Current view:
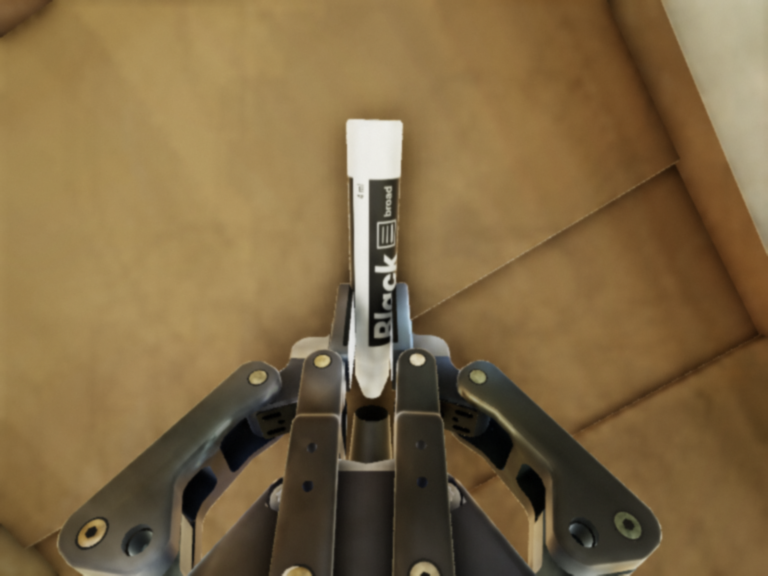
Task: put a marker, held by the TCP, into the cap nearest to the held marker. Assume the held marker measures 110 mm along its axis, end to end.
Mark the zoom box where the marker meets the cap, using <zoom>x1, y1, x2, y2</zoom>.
<zoom>290, 270, 450, 430</zoom>
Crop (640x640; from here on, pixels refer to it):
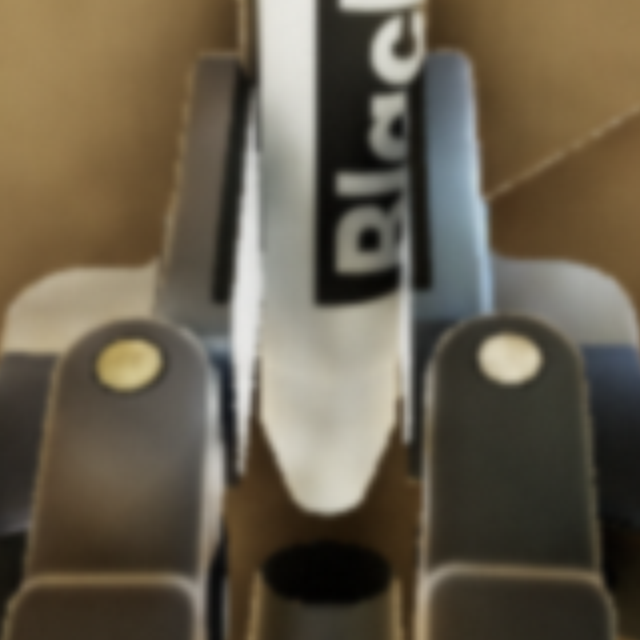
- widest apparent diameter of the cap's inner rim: 134 px
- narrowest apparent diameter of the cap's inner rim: 64 px
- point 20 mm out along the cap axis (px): (331, 399)
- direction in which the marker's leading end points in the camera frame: [-0.02, 0.92, 0.40]
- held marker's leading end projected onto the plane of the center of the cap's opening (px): (326, 565)
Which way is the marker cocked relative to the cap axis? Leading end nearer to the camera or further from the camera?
further
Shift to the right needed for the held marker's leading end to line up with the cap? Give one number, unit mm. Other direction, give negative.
0.1
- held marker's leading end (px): (327, 489)
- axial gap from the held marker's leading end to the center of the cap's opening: 8.9 mm
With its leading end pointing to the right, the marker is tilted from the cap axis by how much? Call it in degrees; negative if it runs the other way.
1
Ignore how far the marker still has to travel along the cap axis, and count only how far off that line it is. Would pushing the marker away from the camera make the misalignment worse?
Yes
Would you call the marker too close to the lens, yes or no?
No
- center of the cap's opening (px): (327, 574)
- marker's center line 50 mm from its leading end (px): (331, 69)
